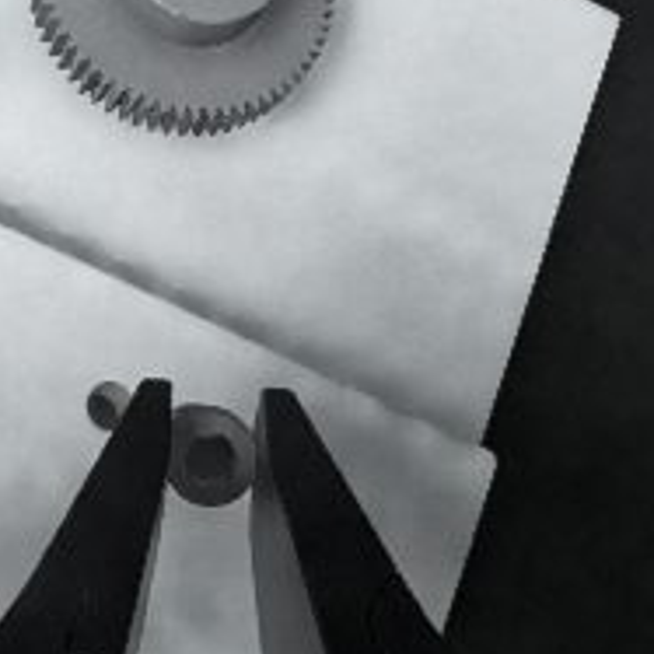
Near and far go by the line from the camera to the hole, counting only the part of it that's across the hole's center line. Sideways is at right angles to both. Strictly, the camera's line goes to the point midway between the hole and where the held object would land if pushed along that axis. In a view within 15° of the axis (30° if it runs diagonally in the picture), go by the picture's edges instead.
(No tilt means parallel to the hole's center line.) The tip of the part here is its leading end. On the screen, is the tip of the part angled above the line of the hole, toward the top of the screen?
Yes
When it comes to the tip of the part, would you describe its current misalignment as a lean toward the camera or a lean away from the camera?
Away
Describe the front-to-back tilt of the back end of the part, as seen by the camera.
Leaning toward the camera
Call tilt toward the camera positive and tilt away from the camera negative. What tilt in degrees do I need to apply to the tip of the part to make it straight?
+18°
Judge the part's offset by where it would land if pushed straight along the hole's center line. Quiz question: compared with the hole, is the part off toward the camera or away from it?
Away from it
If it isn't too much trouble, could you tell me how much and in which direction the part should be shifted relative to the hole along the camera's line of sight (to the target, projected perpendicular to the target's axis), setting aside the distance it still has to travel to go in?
1.5 mm toward the camera
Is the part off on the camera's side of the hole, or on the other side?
the other side
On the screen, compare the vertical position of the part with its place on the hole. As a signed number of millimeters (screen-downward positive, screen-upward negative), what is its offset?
+9.3 mm
